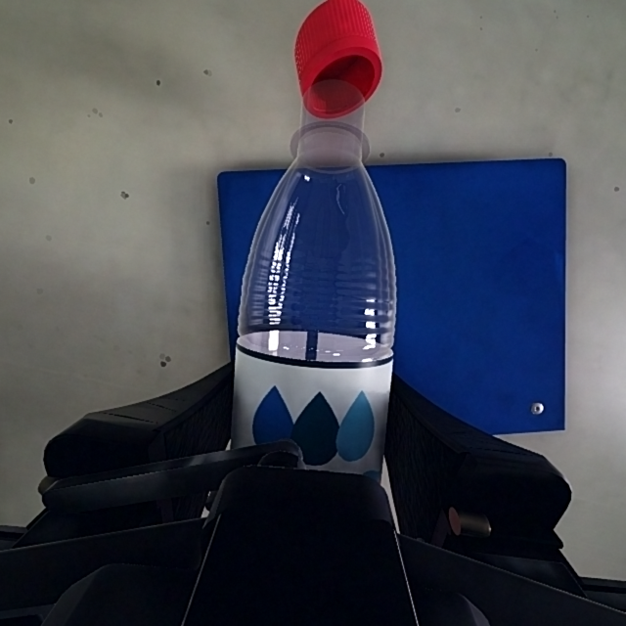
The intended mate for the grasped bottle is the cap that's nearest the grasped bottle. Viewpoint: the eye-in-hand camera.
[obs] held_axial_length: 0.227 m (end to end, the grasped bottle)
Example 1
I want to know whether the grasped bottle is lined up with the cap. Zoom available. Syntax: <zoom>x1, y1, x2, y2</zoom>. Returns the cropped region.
<zoom>200, 0, 550, 350</zoom>
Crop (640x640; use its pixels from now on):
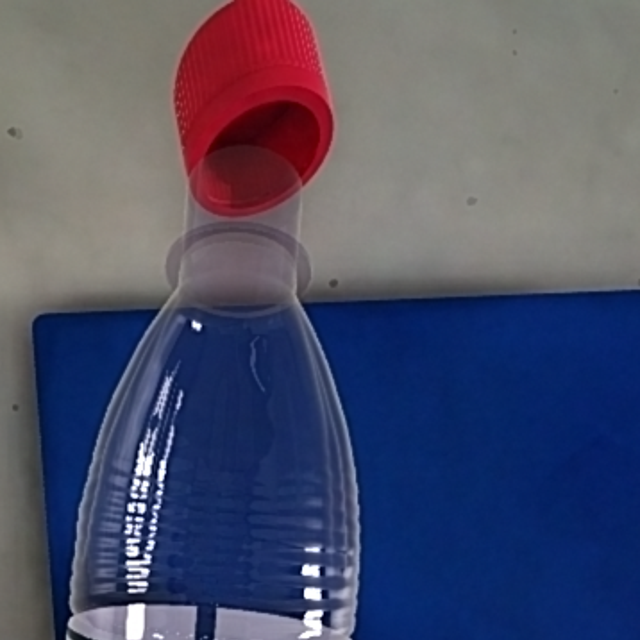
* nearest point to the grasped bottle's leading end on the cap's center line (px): (265, 191)
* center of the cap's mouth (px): (259, 161)
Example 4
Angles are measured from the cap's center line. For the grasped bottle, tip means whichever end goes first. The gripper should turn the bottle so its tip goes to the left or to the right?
So the tip goes to the left.
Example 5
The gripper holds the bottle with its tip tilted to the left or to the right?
The tip is tilted to the right.
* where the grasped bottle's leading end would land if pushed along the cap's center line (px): (237, 167)
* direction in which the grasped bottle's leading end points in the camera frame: [0.08, -1.00, -0.05]
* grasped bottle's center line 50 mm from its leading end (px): (225, 429)
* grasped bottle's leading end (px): (244, 197)
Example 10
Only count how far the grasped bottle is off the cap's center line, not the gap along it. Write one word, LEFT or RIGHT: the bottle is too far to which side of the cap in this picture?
LEFT
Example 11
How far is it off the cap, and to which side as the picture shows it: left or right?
4.6 mm to the left
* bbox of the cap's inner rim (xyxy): [200, 100, 320, 208]
